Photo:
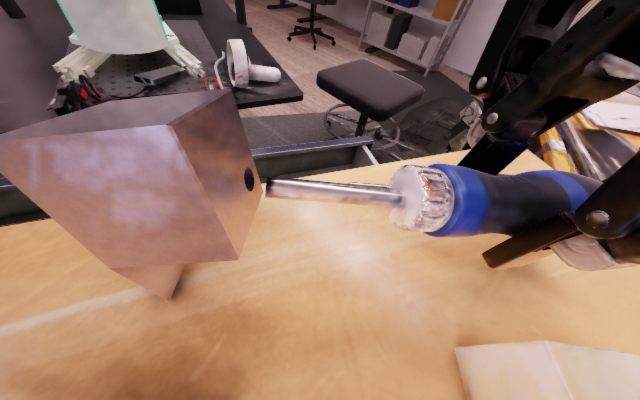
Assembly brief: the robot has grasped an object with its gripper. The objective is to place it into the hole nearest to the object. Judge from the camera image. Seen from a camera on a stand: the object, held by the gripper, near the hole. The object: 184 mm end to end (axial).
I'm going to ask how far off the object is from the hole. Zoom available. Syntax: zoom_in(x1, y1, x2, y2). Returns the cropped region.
zoom_in(200, 100, 330, 230)
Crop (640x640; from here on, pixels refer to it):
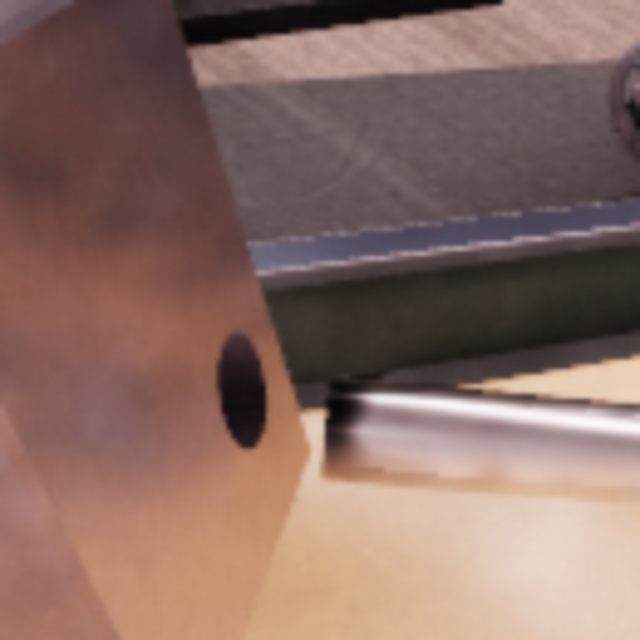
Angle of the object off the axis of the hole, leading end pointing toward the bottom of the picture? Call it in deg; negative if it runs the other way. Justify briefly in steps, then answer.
Leading end at [324, 428]
20 mm back along its center line: [585, 449]
If it were straight, that would be at [592, 406]
The difference has a component of 44.8 px toward the bottom of the picture
At about 13.17 px/mm, that's 44.8 / 13.17 = 3.4 mm
Its tail end leans asin(3.4 / 20) = 10° that way, so its leading end points toward the top of the picture
=> -10
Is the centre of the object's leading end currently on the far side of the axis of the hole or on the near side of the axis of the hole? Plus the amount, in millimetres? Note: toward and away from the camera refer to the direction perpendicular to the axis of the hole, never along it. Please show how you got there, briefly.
Leading end at [324, 428], hole at [243, 391]
Gap along the axis ≈ 5.6 mm
Pushed straight in, it lands at [250, 434]
Its miss has a component of 1.6 px to the far side
Scale that way ≈ 4.99 px/mm
Offset = 1.6 / 4.99 = 0.3 mm
=> Far side, 0.3 mm
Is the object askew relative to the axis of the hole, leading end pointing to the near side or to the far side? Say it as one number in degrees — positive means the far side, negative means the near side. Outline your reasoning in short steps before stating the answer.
If it were straight, the object would be seen about 73° from end-on
It's seen about 90° from end-on
Its tail end leans 90 - 73 = 17° to the far side, so its leading end points to the near side
=> -17
